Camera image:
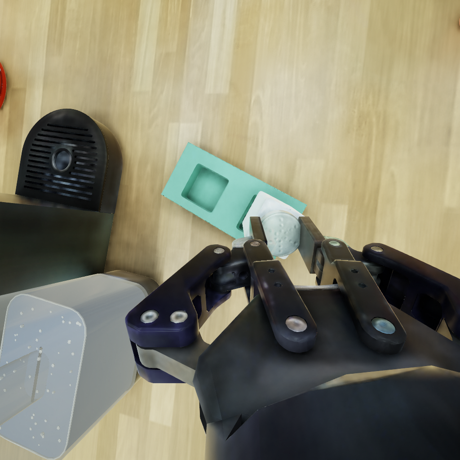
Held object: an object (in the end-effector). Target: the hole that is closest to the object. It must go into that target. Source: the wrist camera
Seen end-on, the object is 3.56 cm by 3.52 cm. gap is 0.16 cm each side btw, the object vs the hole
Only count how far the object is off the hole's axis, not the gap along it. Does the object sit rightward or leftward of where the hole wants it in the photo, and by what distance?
Rightward, 6 mm

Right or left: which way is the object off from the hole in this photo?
It's off to the right.

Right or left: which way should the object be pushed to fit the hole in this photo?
It should be pushed to the left.

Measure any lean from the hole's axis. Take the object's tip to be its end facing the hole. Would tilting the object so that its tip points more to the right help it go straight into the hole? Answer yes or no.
yes

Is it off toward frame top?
Yes

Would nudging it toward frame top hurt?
Yes

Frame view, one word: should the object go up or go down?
down

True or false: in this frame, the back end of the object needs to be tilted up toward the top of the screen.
True

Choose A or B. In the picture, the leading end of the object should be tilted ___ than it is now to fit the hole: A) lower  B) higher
A

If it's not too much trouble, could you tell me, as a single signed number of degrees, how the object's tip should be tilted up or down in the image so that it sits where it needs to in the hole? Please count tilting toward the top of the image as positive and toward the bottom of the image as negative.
-15°

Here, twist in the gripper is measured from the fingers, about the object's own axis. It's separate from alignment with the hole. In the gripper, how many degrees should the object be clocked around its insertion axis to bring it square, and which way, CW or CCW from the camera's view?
28° CCW

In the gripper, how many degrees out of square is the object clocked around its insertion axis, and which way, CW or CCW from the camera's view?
28° CW
